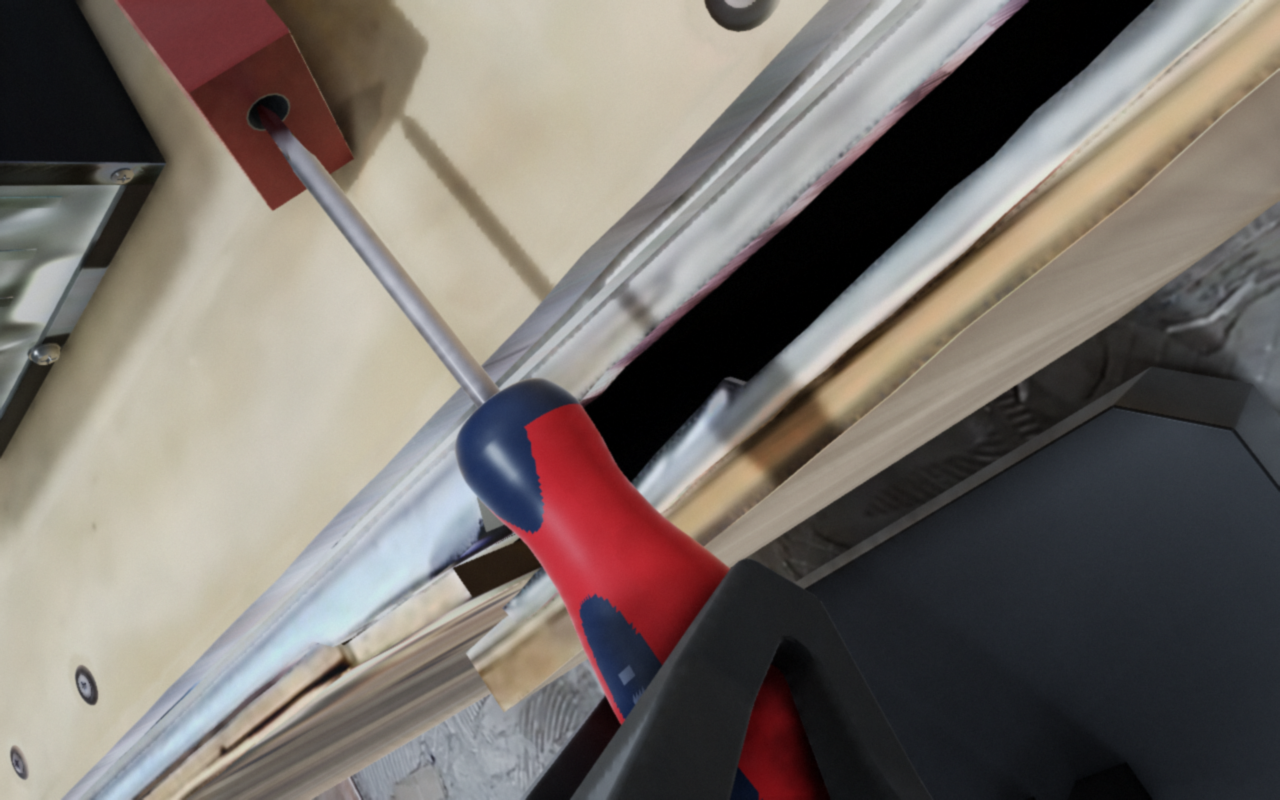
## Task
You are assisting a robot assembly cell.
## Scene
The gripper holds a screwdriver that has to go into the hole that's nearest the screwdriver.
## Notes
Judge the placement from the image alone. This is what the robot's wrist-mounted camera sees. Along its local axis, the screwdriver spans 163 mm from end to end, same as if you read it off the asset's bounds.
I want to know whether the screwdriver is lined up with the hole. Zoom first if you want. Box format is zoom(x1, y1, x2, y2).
zoom(160, 40, 360, 240)
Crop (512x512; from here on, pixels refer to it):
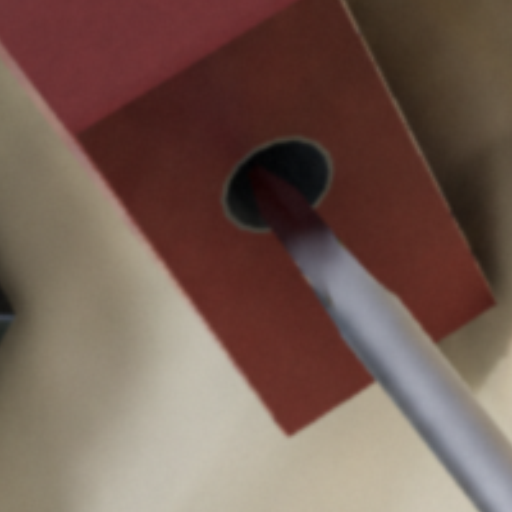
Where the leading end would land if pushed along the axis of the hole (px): x=247, y=161
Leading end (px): x=254, y=170
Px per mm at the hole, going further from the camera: 9.8
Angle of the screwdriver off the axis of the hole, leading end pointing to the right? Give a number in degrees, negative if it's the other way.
0
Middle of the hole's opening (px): x=278, y=184
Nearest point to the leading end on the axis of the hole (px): x=285, y=193
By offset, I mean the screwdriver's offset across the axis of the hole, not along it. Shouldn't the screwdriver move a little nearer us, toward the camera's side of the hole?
No
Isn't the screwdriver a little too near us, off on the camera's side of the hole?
Yes
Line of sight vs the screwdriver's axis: 51°
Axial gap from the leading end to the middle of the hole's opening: 0.9 mm
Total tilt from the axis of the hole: 1°
